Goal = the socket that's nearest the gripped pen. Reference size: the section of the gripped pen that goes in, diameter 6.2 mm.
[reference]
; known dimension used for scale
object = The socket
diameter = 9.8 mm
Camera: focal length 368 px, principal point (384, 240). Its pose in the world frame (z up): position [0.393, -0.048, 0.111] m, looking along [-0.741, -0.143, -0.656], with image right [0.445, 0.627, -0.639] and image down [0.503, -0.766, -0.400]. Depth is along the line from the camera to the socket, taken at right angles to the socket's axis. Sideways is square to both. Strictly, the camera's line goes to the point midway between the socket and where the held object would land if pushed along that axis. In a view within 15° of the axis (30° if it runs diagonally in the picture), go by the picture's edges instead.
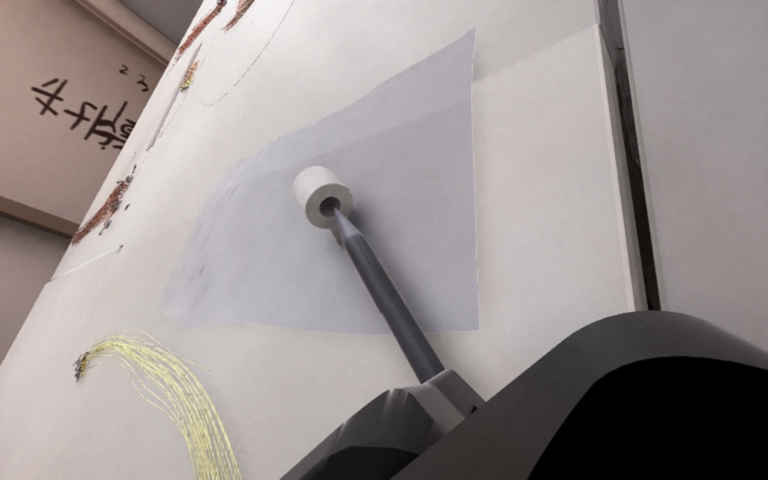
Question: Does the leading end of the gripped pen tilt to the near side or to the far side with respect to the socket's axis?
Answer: near side

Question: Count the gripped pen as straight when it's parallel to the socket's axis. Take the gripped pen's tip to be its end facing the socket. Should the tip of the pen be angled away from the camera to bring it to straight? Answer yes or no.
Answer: yes

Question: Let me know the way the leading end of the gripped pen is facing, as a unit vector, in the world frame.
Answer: [-0.99, 0.11, 0.06]

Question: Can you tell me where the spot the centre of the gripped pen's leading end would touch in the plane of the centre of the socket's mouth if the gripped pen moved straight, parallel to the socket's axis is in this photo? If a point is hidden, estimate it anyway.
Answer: (333, 206)

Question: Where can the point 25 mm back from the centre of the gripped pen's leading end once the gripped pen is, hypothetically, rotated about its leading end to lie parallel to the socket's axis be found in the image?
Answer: (356, 235)

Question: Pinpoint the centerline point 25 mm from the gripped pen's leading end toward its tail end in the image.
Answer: (354, 242)

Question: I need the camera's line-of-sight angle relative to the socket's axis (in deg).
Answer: 33.0

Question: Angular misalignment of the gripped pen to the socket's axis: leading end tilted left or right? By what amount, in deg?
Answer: 5.0 deg right

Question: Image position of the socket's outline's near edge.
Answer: (324, 199)

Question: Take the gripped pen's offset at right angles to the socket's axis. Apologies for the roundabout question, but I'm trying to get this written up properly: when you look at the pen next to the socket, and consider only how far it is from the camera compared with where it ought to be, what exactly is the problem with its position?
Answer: It's too far from the camera

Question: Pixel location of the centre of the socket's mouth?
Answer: (330, 207)

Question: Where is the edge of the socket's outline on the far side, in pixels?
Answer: (336, 214)

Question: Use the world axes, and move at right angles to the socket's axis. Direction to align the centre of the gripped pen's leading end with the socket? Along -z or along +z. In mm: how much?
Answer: 1 mm +z

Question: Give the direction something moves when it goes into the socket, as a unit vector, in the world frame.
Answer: [-1.00, 0.00, 0.00]

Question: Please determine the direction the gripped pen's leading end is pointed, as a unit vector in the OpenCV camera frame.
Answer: [-0.41, -0.61, 0.68]

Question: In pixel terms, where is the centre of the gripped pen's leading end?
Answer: (334, 207)
